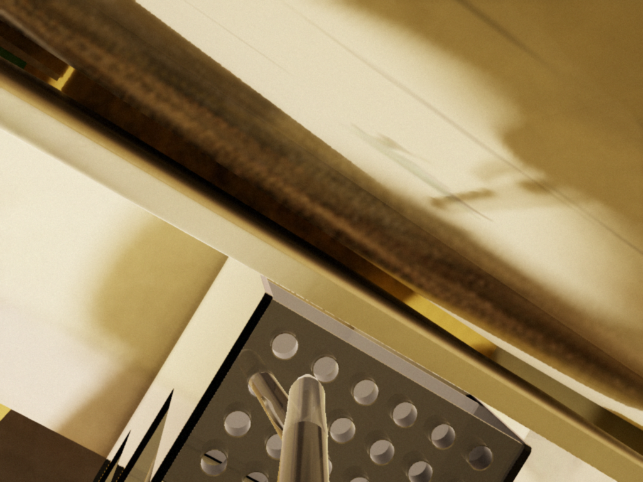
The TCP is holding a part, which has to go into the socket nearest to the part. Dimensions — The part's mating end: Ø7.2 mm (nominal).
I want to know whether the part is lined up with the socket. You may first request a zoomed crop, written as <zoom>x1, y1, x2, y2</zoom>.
<zoom>200, 240, 390, 430</zoom>
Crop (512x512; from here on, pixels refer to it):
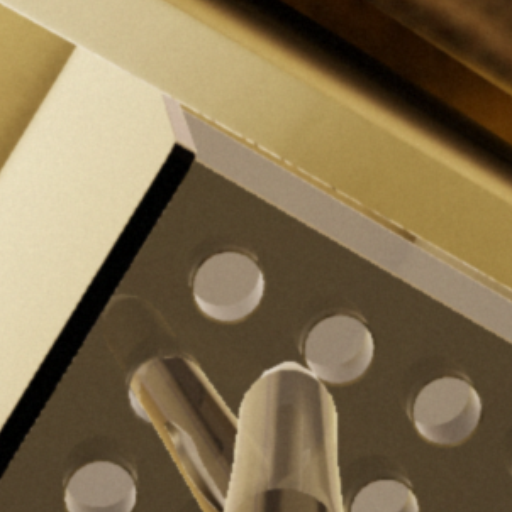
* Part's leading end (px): (289, 374)
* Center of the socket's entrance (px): (228, 286)
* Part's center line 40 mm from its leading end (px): (284, 489)
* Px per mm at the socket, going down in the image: 6.3
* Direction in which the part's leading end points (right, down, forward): [-0.01, -0.07, 1.00]
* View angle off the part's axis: 16 deg

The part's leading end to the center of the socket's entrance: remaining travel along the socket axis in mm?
Hard to tell when looking along the axis: about 48 to 78 mm. A side view would help.
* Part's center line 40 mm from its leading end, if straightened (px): (342, 494)
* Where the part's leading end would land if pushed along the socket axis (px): (232, 244)
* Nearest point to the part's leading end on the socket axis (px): (284, 431)

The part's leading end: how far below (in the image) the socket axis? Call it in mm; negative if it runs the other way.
-6.7

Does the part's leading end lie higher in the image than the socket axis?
Yes
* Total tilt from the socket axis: 8 deg
